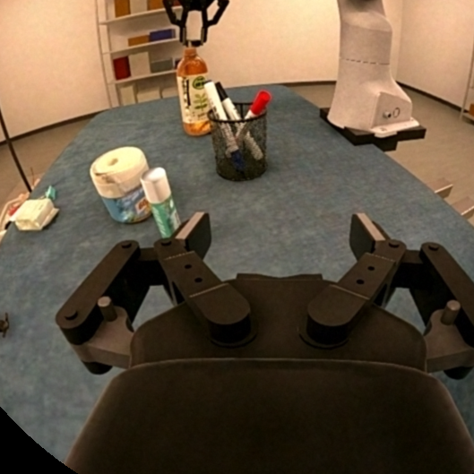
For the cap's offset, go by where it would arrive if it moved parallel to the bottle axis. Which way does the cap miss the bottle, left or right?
right
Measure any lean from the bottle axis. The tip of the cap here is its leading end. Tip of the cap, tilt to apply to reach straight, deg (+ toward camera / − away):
7°
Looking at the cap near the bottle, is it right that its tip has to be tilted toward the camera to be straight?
Yes
